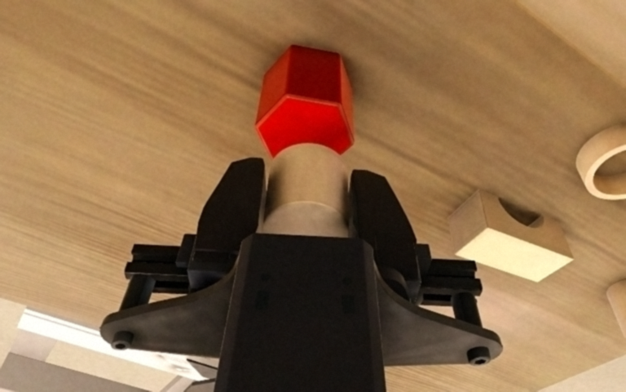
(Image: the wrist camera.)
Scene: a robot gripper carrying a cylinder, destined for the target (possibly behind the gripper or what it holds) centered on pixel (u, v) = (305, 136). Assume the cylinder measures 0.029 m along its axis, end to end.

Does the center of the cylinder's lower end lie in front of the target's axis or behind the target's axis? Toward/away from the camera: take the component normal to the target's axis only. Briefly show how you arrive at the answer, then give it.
Leading end at (308, 172), target at (305, 136)
Gap along the axis ≈ 26.8 mm
Pushed straight on, it lands at (311, 126)
Its miss has a component of 9.8 px toward the viewer
Scale that way ≈ 1.91 px/mm
Offset = 9.8 / 1.91 = 5.1 mm
Answer: in front

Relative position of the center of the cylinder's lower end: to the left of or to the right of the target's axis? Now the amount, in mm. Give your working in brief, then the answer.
Leading end at (308, 172), target at (305, 136)
Gap along the axis ≈ 26.8 mm
Pushed straight on, it lands at (311, 126)
Its miss has a component of 5.5 px to the right
Scale that way ≈ 2.43 px/mm
Offset = 5.5 / 2.43 = 2.3 mm
Answer: 2.3 mm right

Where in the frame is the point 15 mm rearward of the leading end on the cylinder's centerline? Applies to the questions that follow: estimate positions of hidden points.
(307, 201)

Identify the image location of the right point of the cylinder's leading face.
(347, 174)

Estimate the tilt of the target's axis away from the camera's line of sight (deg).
39

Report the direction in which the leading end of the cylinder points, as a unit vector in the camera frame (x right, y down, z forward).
[0.03, -0.71, 0.70]
